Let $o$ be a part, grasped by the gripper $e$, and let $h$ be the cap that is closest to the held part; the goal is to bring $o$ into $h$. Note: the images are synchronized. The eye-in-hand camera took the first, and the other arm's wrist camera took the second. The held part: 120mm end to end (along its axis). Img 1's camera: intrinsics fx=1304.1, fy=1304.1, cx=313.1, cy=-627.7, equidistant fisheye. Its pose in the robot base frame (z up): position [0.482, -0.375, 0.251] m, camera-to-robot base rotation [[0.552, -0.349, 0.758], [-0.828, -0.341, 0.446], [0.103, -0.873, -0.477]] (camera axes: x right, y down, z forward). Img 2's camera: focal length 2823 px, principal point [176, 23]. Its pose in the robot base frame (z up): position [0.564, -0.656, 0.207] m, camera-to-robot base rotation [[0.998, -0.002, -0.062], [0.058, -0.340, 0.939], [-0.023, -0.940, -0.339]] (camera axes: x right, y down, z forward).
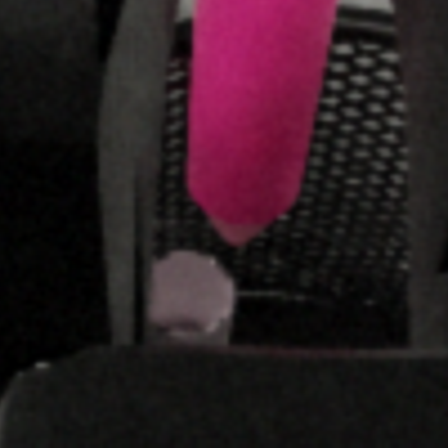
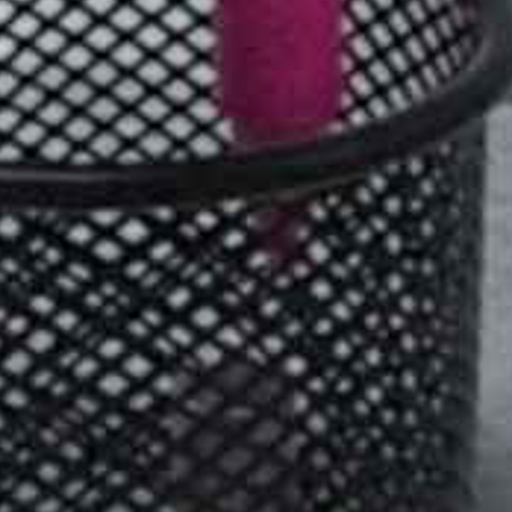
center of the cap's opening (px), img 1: [184, 293]
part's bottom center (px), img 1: [236, 237]
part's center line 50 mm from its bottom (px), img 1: [255, 84]
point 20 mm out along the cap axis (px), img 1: [188, 248]
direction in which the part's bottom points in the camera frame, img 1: [-0.09, 0.87, 0.48]
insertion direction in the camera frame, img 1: [-0.10, 0.87, 0.48]
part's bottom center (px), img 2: [284, 274]
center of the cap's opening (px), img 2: [233, 386]
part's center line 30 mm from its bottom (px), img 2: [279, 48]
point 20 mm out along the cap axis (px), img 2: [230, 243]
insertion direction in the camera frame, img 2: [0.02, 0.94, 0.34]
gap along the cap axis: 17.6 mm
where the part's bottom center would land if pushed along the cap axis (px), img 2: [285, 400]
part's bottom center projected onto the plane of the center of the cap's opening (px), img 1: [230, 277]
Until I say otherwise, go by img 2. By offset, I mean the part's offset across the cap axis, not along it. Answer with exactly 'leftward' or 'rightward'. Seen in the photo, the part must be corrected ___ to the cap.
leftward
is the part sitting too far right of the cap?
yes
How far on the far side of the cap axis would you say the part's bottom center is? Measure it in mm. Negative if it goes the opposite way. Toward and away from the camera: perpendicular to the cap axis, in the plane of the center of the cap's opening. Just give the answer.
-4.2
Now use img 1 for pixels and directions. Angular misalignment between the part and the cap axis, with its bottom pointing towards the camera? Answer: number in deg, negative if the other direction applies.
0
